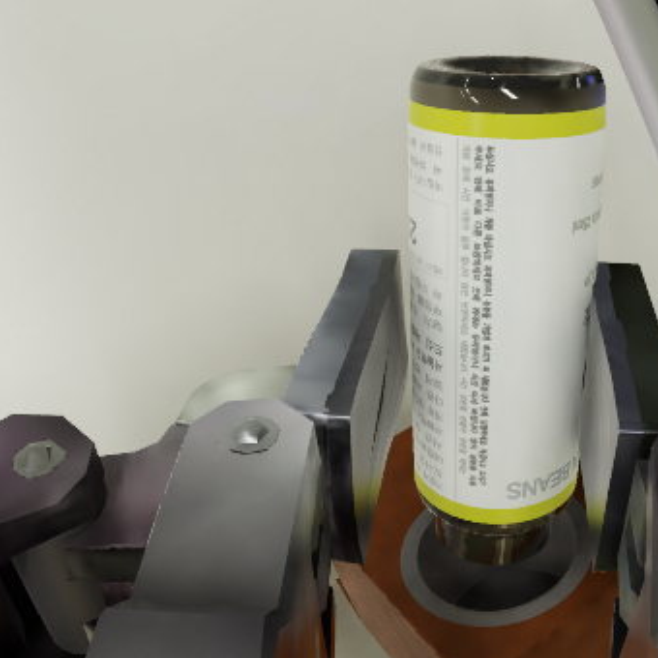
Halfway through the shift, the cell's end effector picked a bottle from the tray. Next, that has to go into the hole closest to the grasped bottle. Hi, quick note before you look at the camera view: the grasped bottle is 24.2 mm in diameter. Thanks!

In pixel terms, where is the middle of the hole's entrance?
(496, 545)
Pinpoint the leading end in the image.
(493, 525)
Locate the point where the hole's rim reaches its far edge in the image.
(482, 491)
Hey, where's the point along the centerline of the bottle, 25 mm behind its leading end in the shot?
(498, 391)
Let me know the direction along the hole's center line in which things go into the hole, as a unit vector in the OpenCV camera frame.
[0.19, 0.88, 0.44]
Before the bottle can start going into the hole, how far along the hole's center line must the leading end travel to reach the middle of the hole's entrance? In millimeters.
5.4 mm
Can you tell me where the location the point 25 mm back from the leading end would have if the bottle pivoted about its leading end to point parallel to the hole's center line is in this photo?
(463, 407)
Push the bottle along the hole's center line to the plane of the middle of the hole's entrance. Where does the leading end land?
(498, 546)
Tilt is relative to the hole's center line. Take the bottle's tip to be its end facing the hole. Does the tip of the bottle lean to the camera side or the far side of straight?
It leans to the camera side, by 6°.
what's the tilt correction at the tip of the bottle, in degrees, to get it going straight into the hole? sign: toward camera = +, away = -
-6°
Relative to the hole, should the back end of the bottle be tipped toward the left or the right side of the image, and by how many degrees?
Toward the left side, 12 degrees
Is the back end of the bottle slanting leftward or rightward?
It slants rightward.
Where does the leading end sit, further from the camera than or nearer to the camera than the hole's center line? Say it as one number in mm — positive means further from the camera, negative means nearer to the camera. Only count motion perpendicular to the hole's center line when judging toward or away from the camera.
-0.3
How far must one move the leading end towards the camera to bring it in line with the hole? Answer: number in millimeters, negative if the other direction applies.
-0.3
